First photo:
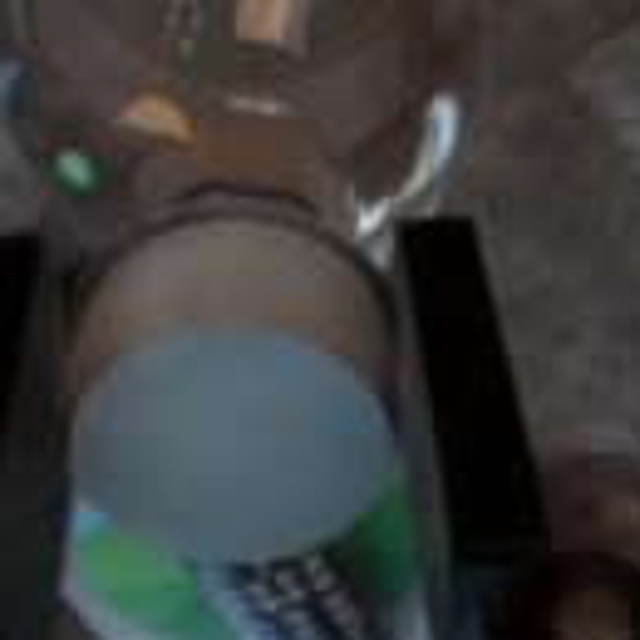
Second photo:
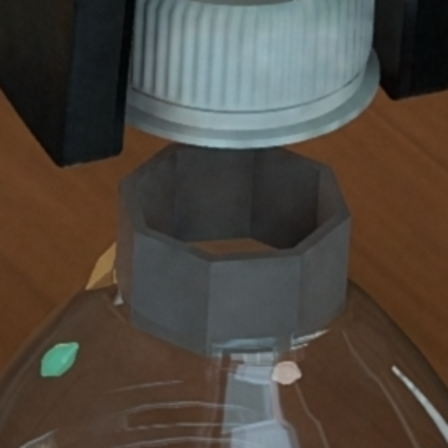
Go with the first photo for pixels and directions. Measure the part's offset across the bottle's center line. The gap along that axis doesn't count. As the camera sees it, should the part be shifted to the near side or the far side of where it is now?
the far side
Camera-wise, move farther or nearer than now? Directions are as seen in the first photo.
Farther
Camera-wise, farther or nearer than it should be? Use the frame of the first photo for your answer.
Nearer
